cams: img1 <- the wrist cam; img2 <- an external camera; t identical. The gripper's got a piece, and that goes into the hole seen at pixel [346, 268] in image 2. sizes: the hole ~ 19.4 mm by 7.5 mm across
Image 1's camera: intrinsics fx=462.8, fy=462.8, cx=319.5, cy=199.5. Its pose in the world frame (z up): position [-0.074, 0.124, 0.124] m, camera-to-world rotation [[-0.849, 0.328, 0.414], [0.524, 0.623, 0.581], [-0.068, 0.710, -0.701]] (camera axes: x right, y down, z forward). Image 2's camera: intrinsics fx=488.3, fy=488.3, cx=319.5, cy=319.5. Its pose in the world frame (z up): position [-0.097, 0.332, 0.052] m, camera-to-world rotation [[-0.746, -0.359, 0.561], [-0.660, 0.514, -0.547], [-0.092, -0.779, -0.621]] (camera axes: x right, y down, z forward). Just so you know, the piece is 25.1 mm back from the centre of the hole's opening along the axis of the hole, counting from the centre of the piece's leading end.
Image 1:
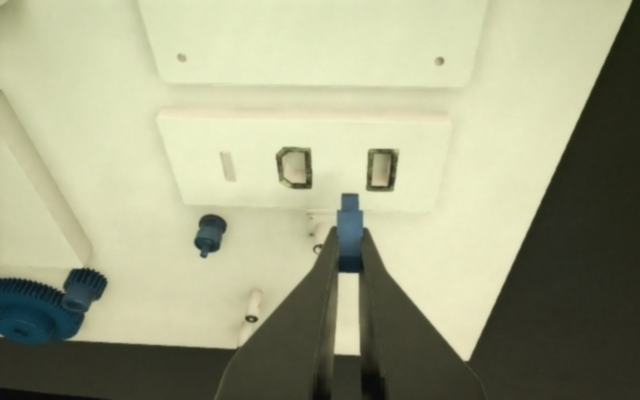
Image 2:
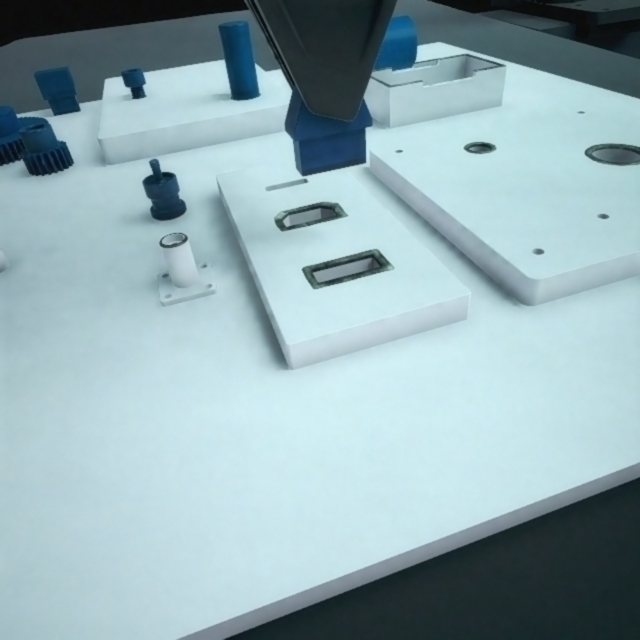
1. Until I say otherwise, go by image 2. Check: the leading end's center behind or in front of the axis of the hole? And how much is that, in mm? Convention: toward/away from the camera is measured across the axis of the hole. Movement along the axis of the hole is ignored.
Behind, 13 mm
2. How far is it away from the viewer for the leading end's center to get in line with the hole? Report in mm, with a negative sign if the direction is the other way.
-13
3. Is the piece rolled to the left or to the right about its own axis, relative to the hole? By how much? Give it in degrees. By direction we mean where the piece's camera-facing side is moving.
Right, 0.1°
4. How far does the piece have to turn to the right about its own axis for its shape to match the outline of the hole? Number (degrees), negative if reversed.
-0.1
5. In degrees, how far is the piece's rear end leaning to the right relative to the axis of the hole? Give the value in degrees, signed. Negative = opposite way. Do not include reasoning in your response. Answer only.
0.5
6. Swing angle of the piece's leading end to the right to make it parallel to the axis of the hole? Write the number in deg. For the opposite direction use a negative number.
0.5
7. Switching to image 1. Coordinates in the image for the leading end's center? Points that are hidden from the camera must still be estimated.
(349, 210)
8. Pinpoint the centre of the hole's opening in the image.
(381, 171)
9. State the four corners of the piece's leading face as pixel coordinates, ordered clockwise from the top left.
(341, 193), (358, 193), (357, 226), (340, 225)
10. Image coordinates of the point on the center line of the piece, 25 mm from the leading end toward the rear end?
(349, 262)
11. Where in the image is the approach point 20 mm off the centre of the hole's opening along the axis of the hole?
(382, 205)
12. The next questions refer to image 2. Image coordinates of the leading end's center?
(331, 165)
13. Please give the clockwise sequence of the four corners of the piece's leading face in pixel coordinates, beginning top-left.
(295, 168), (357, 155), (366, 163), (302, 176)
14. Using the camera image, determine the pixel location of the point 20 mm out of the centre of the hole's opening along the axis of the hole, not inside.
(342, 202)
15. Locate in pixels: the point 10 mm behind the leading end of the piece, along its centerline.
(328, 128)
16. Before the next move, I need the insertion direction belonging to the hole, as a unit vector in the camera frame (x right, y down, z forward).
[0.09, 0.78, 0.62]
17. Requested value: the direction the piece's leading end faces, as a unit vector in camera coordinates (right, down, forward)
[0.08, 0.77, 0.63]
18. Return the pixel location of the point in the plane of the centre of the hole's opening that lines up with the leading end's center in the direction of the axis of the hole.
(337, 245)
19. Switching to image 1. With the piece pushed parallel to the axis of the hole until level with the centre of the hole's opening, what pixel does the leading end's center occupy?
(350, 167)
